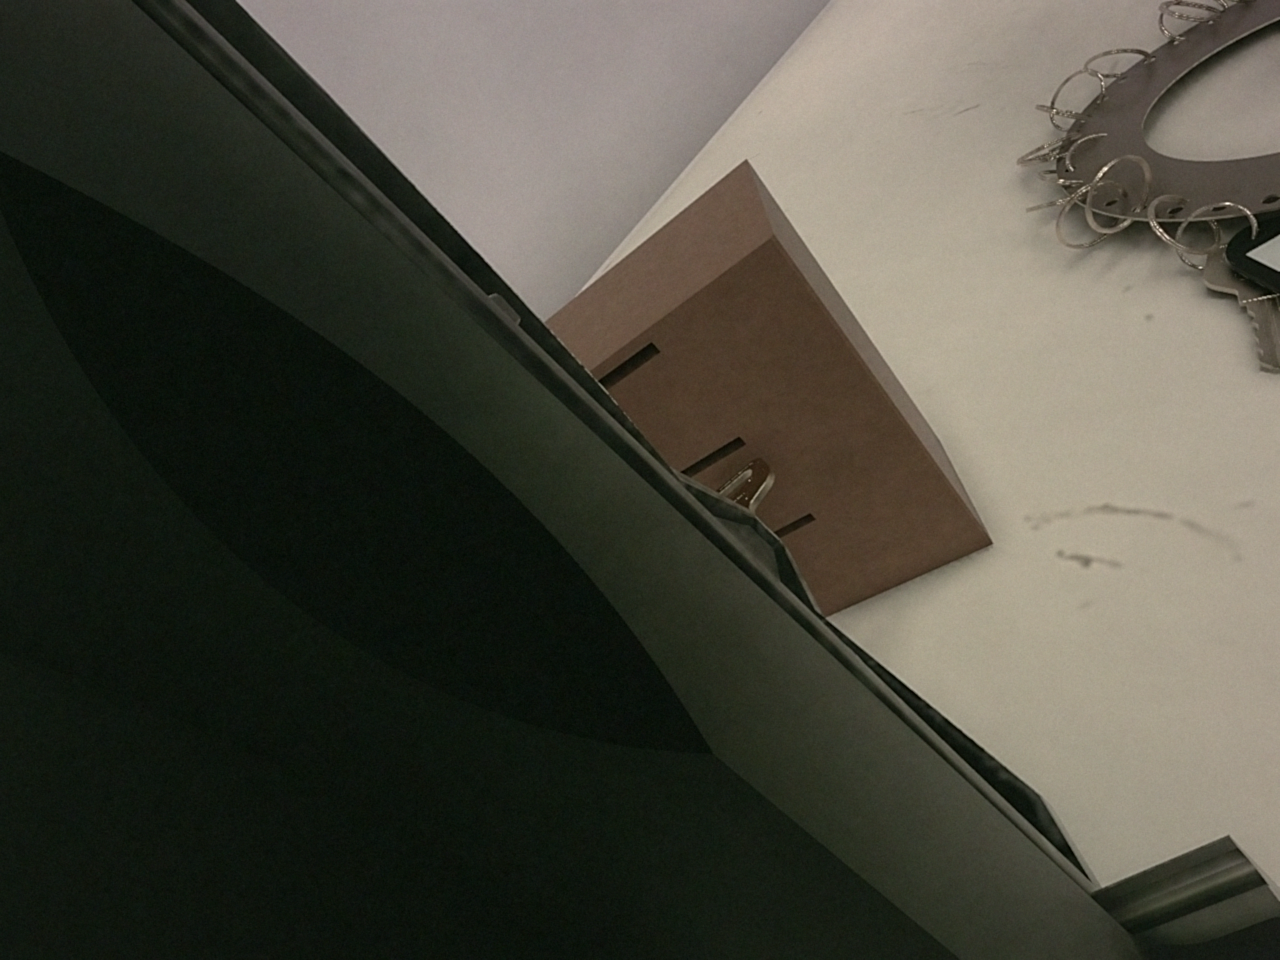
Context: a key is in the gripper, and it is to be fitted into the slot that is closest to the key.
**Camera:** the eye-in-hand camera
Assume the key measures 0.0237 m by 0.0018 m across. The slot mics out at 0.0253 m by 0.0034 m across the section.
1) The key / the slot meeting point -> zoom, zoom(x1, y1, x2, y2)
zoom(610, 320, 860, 570)
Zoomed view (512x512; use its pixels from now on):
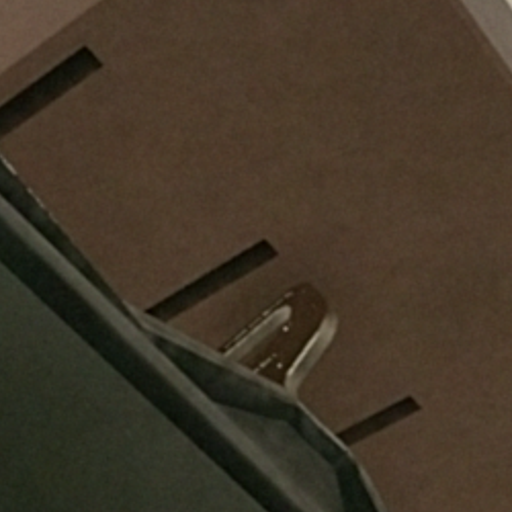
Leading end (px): [249, 331]
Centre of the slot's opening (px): [189, 296]
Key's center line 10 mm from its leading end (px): [251, 368]
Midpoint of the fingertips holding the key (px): [169, 426]
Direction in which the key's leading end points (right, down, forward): [0.10, -0.43, 0.90]
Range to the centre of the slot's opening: 17.8 cm
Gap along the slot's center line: 9 mm
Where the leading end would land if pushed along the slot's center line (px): [242, 282]
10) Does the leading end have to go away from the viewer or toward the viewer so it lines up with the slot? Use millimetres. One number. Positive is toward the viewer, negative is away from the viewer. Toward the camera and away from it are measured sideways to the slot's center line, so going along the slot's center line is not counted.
-1
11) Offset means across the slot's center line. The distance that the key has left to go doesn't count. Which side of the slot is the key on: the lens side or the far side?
the lens side
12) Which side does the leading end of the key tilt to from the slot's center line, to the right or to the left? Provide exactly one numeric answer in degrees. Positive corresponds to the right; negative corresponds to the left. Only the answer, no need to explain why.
2.6
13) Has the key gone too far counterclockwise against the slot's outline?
Yes
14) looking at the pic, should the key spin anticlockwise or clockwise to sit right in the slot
clockwise
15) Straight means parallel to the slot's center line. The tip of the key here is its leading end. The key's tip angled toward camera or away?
away
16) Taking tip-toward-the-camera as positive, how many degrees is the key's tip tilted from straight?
-16.9 degrees
